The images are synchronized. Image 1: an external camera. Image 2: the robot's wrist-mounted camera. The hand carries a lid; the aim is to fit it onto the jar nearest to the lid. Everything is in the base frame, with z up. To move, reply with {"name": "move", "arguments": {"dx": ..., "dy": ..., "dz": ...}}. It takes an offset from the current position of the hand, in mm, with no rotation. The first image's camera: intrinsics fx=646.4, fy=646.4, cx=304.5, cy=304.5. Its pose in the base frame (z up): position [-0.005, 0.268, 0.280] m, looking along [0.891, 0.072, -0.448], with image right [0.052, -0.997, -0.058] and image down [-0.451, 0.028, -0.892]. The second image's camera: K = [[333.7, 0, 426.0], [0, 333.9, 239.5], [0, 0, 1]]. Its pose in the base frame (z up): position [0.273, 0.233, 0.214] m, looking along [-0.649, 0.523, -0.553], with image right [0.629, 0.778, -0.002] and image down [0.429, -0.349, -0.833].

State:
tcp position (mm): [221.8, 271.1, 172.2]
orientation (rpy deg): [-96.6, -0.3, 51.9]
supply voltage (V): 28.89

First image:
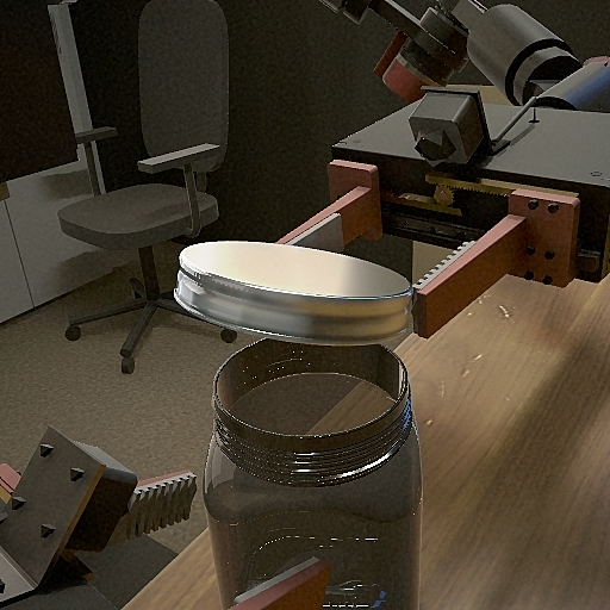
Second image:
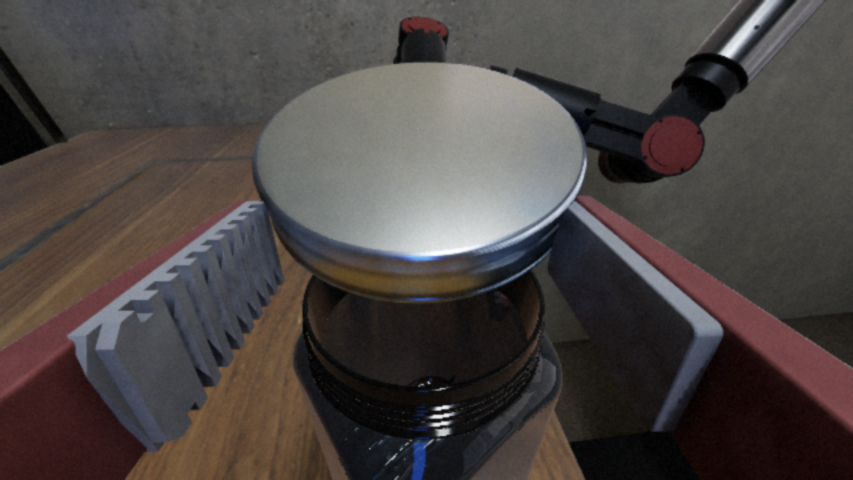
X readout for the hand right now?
221.8

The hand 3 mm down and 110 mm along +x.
{"name": "move", "arguments": {"dx": 110.0, "dy": 0.0, "dz": -3.0}}

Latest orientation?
[-96.6, -0.3, 51.9]
